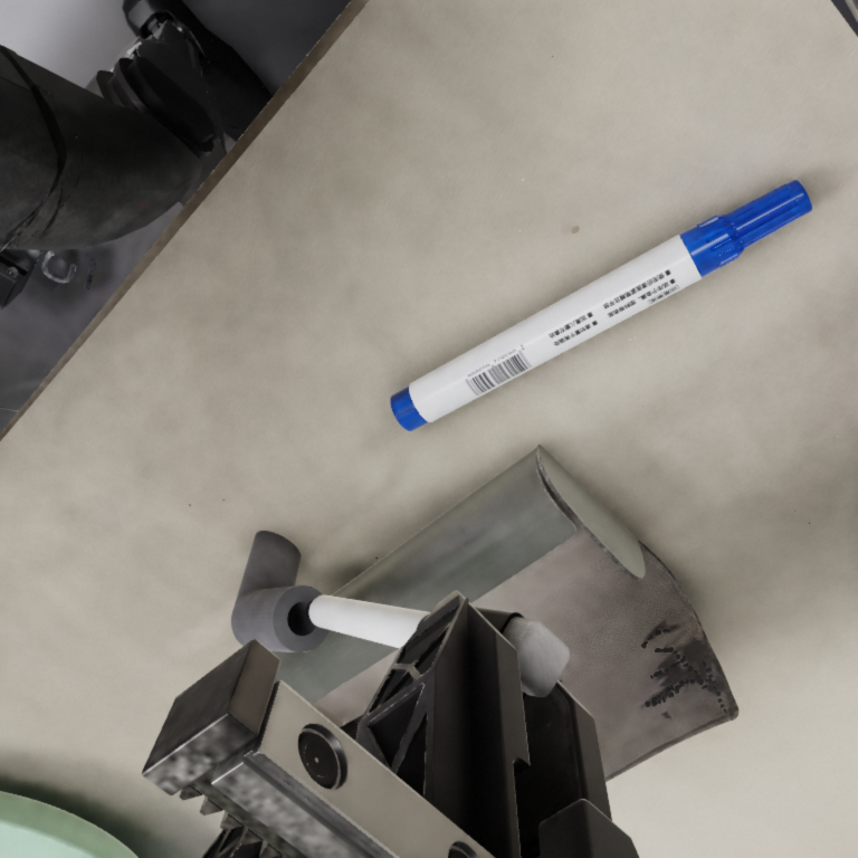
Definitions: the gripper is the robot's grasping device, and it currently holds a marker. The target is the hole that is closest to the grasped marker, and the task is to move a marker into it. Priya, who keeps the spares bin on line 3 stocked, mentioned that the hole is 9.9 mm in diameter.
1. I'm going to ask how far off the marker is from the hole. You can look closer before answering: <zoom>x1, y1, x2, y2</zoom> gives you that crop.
<zoom>270, 550, 390, 670</zoom>
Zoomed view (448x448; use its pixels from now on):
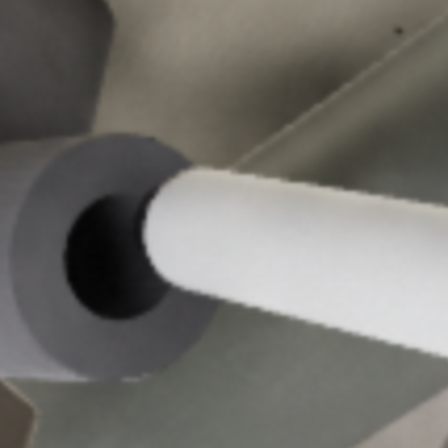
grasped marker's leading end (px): (175, 223)
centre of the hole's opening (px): (121, 256)
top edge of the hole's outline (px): (121, 192)
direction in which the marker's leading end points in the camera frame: [-0.48, 0.12, 0.87]
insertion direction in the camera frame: [-0.56, 0.20, 0.80]
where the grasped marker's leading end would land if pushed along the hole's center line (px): (159, 224)
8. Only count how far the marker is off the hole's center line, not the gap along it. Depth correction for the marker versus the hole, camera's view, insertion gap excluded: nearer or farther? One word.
nearer
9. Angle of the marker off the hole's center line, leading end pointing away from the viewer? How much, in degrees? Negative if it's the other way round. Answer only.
5.9
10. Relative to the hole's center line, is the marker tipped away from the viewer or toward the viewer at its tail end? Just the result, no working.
toward
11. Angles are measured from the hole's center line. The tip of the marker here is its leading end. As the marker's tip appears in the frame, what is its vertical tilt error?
Tip tilted up
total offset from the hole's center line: 4.1 mm
